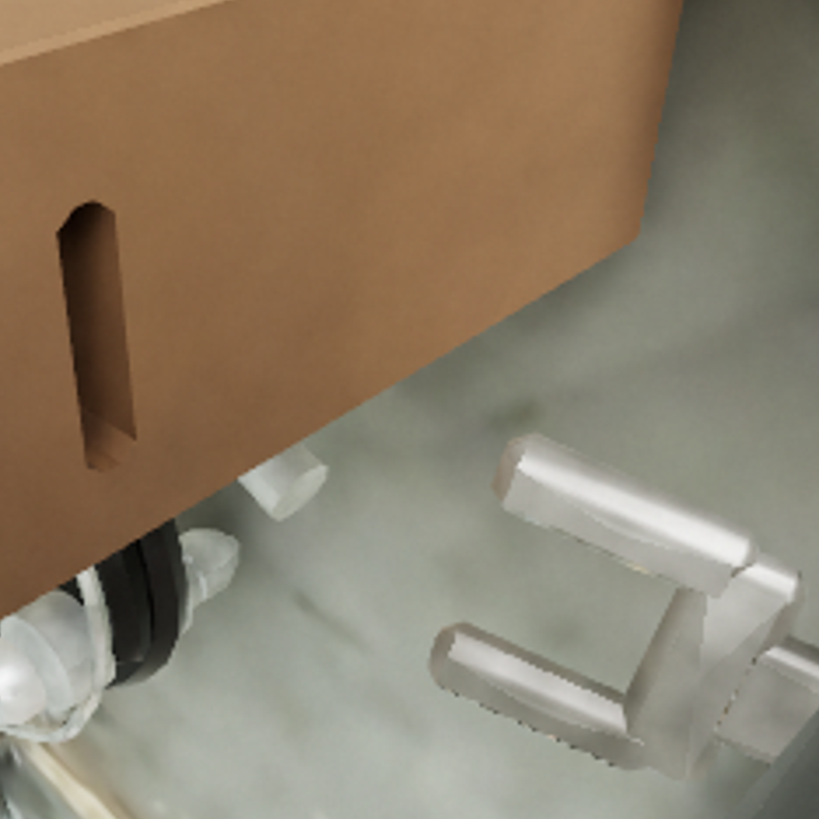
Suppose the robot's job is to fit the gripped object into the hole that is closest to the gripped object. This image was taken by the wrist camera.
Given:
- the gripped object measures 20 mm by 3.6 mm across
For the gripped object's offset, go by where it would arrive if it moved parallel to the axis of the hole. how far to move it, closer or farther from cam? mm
closer, 2.8 mm
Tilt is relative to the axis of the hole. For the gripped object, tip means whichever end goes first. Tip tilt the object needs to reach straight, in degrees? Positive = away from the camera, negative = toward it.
+19°
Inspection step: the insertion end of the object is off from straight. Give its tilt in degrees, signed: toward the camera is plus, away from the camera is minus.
19°
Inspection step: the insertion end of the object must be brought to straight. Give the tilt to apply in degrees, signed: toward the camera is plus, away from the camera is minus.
-19°
